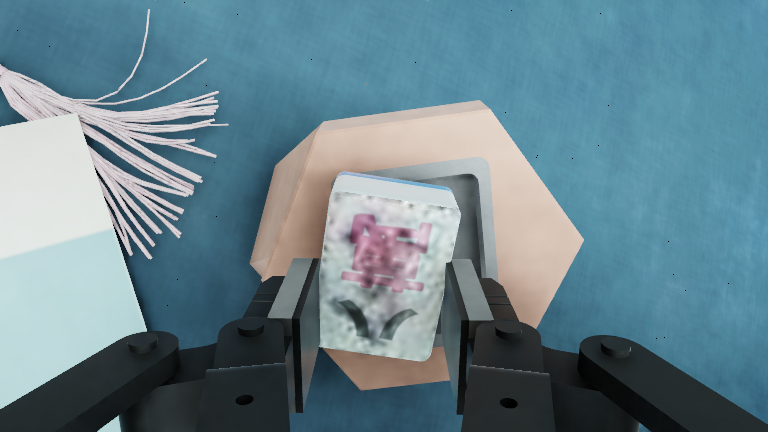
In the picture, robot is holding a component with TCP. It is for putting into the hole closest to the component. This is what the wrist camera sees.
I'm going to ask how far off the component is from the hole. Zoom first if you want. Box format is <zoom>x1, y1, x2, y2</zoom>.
<zoom>230, 72, 590, 432</zoom>
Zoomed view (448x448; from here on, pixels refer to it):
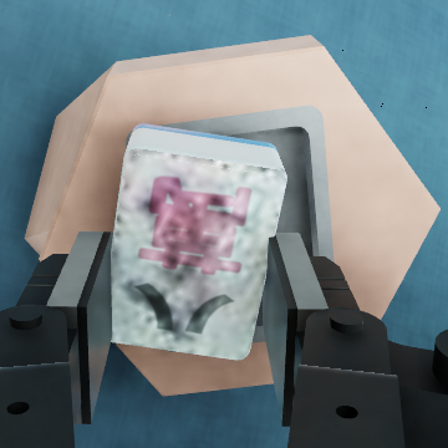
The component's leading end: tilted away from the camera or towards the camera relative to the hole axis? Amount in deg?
away, 1 degree
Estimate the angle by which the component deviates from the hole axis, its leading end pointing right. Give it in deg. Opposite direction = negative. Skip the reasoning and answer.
0
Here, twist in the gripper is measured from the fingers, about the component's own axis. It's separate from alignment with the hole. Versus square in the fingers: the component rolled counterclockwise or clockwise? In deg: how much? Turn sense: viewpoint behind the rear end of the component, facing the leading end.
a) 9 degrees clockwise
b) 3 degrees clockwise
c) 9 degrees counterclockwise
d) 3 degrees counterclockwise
a
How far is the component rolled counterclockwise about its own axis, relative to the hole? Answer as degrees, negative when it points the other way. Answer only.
-17
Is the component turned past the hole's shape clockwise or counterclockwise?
clockwise
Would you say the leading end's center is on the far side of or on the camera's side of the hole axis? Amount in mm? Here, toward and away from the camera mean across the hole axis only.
camera's side, 6 mm
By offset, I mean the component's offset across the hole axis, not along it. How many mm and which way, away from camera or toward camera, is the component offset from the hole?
6 mm toward the camera.
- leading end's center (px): [191, 223]
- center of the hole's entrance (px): [237, 235]
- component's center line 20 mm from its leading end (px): [190, 257]
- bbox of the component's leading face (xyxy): [109, 120, 278, 317]
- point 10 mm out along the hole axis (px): [239, 252]
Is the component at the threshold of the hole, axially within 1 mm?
no
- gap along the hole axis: 5 mm
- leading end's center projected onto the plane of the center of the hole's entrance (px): [191, 216]
